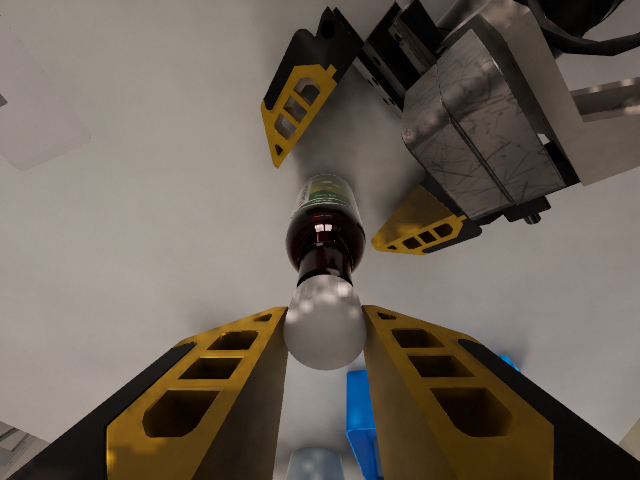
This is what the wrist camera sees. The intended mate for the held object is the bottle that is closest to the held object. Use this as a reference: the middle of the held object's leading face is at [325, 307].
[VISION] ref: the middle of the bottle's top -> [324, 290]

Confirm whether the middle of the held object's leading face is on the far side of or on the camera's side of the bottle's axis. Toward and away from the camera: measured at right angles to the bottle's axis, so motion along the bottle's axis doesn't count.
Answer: far side
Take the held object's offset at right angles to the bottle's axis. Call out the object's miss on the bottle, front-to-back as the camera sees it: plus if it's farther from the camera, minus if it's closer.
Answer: +2.7 mm
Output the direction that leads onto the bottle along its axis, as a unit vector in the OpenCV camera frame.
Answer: [0.03, -0.51, 0.86]
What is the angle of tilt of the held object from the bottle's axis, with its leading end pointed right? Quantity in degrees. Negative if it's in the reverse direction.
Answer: 1
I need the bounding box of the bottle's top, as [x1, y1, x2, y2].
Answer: [296, 268, 353, 310]
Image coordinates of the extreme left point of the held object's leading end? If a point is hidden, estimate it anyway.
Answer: [290, 306]
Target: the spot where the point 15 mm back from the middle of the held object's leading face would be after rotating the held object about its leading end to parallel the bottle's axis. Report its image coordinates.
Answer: [325, 338]
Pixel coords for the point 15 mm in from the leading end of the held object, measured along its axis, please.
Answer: [324, 328]
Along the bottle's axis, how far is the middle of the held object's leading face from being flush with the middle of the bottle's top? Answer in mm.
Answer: 7.2 mm
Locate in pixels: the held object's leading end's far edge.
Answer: [325, 338]
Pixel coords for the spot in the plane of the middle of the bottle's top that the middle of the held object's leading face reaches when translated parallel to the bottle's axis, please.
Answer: [325, 295]
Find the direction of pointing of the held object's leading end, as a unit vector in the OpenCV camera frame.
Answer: [0.04, -0.21, 0.98]
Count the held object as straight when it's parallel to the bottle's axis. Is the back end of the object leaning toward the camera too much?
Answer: Yes
